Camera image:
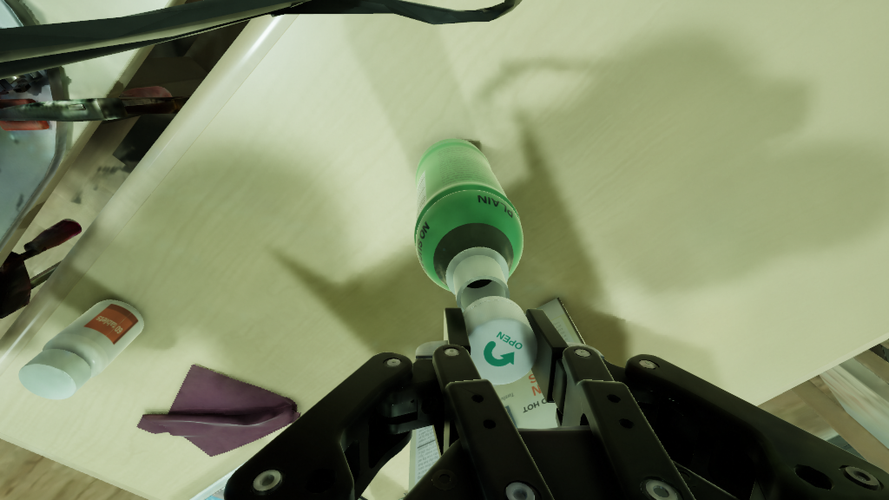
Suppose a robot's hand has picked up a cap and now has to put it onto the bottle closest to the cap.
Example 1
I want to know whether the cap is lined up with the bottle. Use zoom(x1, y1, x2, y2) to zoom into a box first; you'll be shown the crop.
zoom(420, 210, 600, 390)
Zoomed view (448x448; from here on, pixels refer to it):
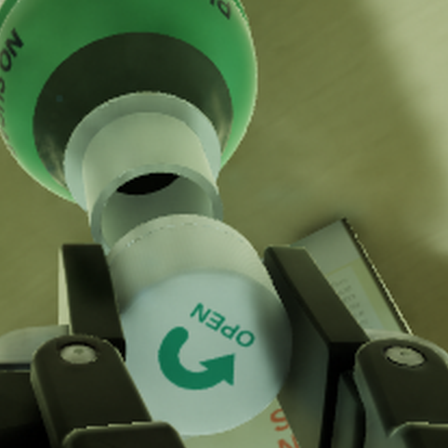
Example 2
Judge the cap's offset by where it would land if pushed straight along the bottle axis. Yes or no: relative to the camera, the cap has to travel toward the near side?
Yes
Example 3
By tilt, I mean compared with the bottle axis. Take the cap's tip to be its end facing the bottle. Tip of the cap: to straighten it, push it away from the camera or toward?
Toward
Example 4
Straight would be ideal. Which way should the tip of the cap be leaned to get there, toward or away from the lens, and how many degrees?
Toward the lens, 12°
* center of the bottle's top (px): (157, 220)
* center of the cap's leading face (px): (179, 294)
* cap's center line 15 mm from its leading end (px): (195, 337)
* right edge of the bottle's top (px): (223, 204)
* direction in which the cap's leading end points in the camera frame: [-0.04, -0.26, 0.96]
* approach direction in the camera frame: [-0.05, -0.46, 0.88]
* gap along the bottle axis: 14.3 mm
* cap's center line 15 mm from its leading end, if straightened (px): (195, 354)
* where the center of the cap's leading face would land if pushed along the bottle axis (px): (167, 246)
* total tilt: 13°
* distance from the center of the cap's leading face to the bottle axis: 6.4 mm
